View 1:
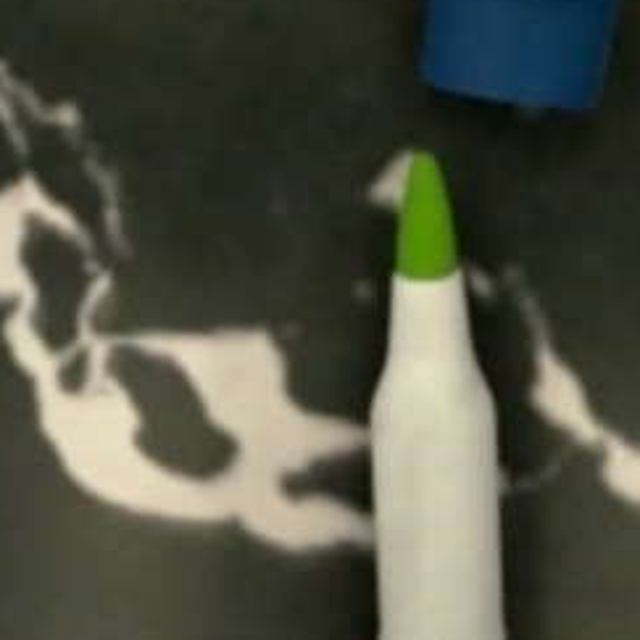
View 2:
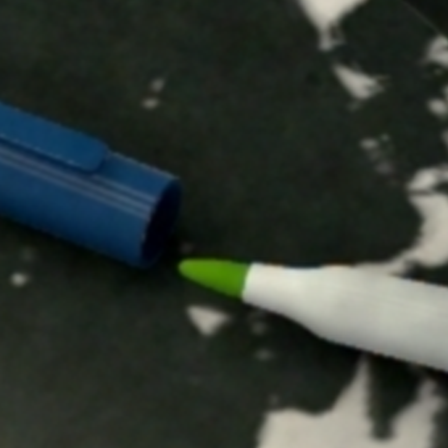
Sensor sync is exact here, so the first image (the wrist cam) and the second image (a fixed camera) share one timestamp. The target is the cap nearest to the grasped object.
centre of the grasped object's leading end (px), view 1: [423, 153]
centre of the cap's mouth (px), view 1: [509, 90]
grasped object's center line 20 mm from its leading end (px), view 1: [434, 453]
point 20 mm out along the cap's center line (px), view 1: [462, 393]
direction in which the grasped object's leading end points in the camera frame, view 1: [-0.02, -0.86, -0.52]
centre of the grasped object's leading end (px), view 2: [179, 266]
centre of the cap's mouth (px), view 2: [161, 223]
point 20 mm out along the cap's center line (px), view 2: [329, 288]
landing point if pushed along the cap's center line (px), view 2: [142, 251]
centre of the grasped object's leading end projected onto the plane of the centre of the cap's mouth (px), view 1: [433, 81]

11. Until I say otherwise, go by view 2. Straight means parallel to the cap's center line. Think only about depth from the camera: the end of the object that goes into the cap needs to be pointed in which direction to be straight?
Away from the camera

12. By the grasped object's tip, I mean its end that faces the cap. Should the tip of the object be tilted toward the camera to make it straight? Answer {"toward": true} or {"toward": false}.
{"toward": false}

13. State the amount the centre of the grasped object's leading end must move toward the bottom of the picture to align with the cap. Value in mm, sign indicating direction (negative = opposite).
-3.6

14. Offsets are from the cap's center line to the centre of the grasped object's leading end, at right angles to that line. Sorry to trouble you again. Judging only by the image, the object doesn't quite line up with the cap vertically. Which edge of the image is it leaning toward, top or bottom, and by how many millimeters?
Bottom, 3.6 mm

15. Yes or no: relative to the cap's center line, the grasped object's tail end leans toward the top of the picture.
yes

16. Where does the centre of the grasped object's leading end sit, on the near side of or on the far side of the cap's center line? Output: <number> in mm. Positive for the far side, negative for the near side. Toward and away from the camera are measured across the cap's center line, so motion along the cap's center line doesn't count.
-2.9
